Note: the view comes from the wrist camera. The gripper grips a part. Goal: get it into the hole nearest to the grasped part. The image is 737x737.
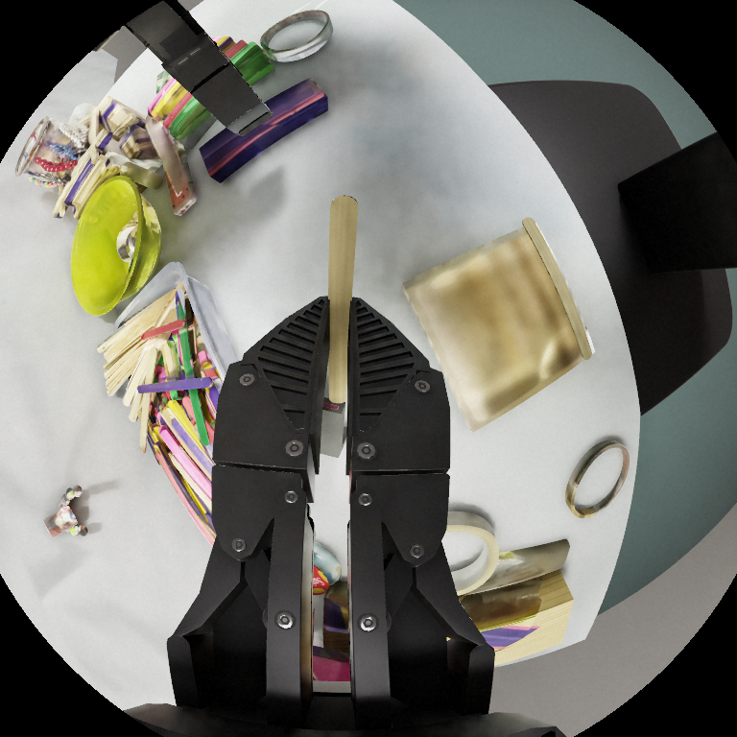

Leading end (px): (337, 402)
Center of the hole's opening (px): (328, 405)
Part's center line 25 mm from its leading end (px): (338, 372)
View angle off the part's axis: 37°
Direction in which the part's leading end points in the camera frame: [-0.09, 0.69, 0.72]
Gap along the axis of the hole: 1.0 mm
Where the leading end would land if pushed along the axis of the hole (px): (337, 403)

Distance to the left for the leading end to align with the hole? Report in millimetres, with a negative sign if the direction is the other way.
5.2

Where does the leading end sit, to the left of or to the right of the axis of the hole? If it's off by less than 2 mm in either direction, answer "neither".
Right

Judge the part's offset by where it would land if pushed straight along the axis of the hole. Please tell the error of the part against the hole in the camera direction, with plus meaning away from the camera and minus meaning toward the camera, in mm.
+1.9 mm

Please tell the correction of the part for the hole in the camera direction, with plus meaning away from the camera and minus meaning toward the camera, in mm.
-1.9 mm

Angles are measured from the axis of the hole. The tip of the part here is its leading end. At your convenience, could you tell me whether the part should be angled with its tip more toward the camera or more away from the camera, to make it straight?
Toward
